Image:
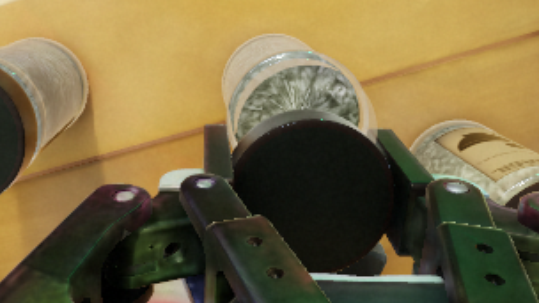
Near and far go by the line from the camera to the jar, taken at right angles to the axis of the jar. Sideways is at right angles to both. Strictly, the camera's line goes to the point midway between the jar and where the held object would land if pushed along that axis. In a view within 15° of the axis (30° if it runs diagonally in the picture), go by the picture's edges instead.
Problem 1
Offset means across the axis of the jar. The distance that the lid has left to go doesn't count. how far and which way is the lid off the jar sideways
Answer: 8.0 mm left

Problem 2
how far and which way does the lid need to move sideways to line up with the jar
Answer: 8.0 mm right

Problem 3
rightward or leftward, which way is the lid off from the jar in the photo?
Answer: leftward

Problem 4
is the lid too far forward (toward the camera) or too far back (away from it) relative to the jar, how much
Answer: too far back, 12.1 mm
